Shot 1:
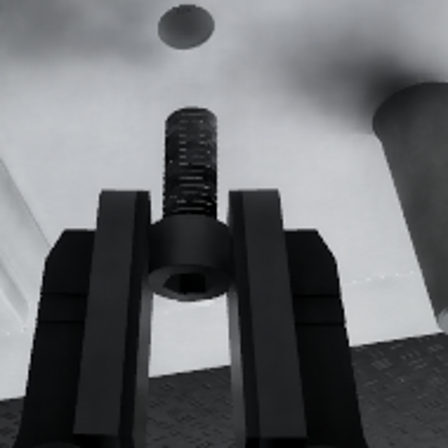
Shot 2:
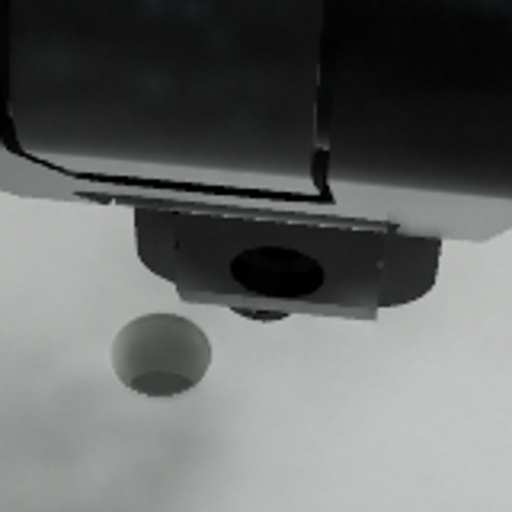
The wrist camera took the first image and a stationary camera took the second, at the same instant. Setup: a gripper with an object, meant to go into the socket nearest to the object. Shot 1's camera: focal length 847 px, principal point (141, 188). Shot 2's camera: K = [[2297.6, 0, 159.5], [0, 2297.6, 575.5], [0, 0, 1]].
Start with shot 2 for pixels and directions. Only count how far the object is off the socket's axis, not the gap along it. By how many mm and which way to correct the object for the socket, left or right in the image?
8.7 mm left
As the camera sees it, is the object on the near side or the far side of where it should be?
the near side
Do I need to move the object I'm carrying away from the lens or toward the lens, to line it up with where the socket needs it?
I need to move it away from the lens.
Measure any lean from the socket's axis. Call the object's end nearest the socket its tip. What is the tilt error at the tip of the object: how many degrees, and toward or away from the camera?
6.7° away from the camera
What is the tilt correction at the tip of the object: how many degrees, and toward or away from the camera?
6.7° toward the camera
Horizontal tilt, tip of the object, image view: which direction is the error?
Left
